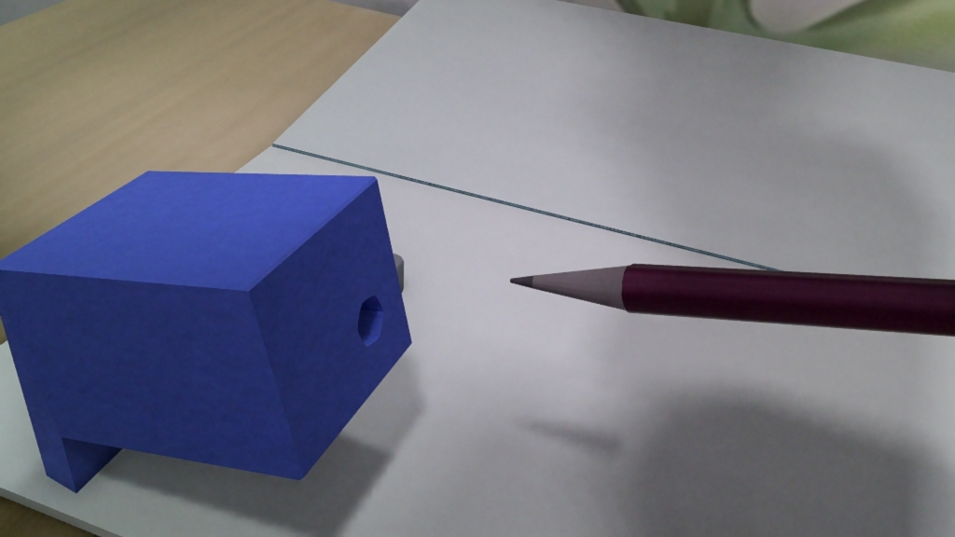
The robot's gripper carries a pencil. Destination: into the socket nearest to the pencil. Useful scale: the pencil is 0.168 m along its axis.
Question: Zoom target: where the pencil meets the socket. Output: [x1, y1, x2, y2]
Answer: [280, 120, 670, 510]
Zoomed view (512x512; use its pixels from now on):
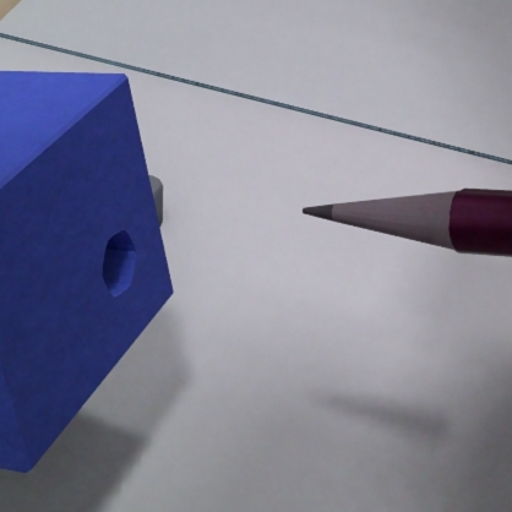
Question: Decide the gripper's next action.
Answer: Shift the pencil 9.2 mm toward the bottom of the picture and 1.9 mm toward the viewer. Then slide it straight in.
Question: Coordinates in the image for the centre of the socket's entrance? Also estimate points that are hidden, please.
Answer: (119, 263)
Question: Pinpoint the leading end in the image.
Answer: (303, 210)
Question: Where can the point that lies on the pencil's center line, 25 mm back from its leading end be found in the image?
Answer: (488, 222)
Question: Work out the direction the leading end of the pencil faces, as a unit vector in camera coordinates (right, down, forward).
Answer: [-0.91, -0.05, 0.41]
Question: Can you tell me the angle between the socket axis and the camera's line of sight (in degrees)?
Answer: 60°
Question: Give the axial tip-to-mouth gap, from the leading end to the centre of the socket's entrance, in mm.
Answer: 26.2 mm
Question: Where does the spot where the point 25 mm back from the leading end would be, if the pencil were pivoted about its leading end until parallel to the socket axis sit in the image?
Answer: (488, 223)
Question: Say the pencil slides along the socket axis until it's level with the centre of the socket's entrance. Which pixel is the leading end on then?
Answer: (131, 198)
